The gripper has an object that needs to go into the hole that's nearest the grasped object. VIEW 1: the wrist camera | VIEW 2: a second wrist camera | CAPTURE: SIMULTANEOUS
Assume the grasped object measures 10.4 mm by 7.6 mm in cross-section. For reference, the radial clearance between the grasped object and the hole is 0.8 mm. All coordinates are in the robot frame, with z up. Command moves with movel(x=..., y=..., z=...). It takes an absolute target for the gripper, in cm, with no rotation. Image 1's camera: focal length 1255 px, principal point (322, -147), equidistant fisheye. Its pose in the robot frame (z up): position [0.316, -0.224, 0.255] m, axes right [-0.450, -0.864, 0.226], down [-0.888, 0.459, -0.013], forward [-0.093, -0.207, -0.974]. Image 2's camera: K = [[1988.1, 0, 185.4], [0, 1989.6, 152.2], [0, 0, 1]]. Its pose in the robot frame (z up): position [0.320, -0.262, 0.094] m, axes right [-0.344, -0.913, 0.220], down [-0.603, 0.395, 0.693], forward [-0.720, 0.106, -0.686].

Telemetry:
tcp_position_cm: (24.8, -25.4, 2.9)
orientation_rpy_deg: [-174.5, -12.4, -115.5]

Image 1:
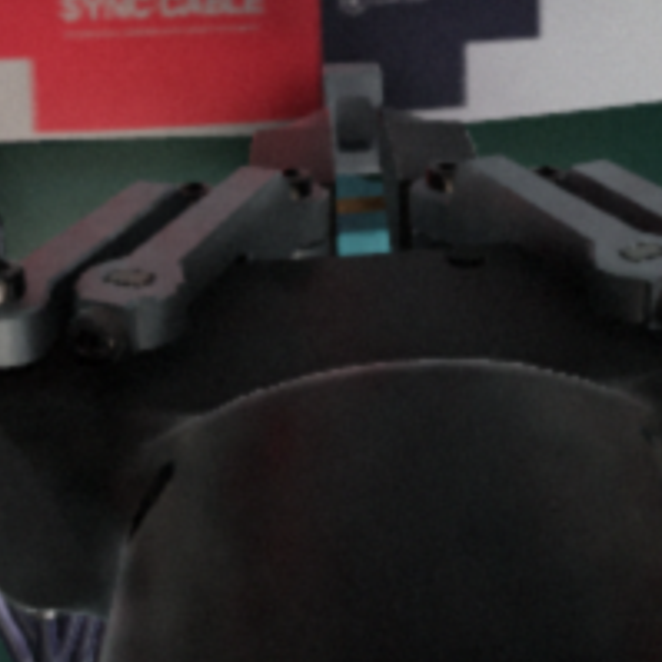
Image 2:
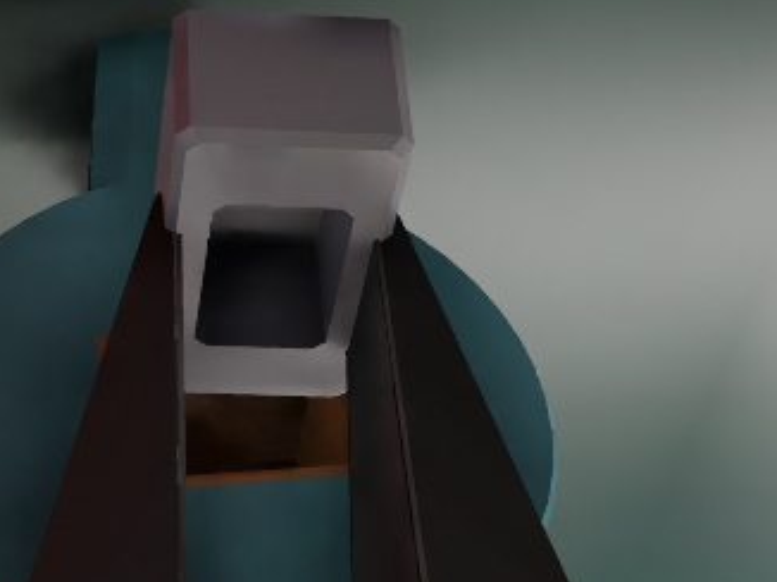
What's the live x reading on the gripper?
24.8
